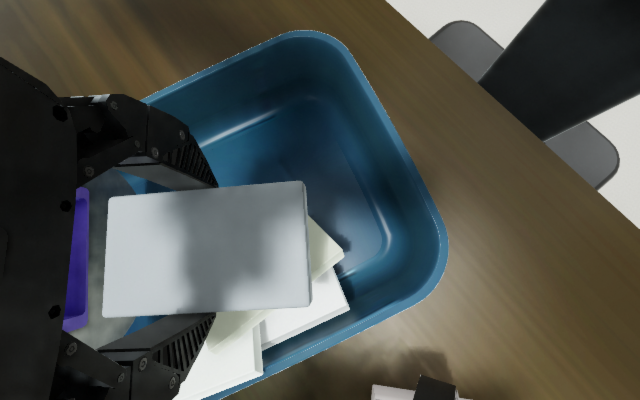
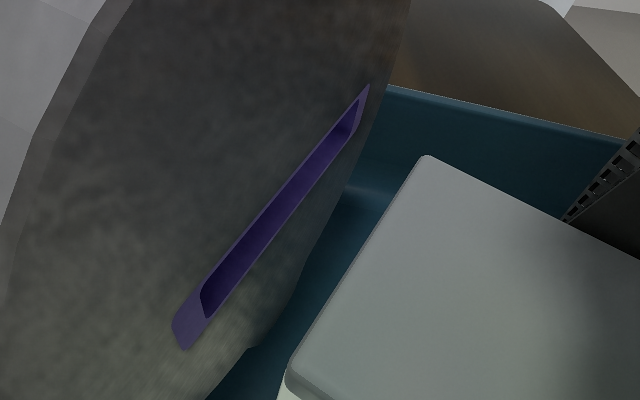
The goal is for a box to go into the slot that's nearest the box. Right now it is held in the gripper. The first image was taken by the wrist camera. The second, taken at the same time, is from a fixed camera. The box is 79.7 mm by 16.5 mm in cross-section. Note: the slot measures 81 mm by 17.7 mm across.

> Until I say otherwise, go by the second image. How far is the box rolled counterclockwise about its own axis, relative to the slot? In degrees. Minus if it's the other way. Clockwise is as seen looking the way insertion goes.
0

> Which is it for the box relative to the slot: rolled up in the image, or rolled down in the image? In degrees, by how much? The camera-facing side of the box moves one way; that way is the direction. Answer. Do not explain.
0°

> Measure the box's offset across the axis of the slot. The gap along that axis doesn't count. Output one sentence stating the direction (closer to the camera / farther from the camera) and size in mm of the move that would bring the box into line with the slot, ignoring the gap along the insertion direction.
Move it 2.5 mm closer to the camera.

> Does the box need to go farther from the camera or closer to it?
Closer to the camera, by 2.5 mm.

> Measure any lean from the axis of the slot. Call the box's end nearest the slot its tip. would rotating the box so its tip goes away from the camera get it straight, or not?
no

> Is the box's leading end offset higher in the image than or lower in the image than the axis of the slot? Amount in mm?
5.5 mm lower

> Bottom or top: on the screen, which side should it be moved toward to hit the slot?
top
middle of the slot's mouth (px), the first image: (73, 255)
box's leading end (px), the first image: (113, 255)
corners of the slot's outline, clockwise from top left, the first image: (62, 194), (87, 198), (85, 314), (58, 321)
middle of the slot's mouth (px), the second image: (296, 190)
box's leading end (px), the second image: (363, 248)
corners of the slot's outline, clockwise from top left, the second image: (360, 95), (350, 135), (206, 322), (197, 290)
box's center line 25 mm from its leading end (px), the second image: (446, 296)
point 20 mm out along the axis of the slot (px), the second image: (358, 223)
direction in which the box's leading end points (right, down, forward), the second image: [-0.85, -0.48, 0.23]
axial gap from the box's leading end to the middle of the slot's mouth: 24.0 mm
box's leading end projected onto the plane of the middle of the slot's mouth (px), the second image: (289, 208)
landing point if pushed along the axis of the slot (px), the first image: (81, 259)
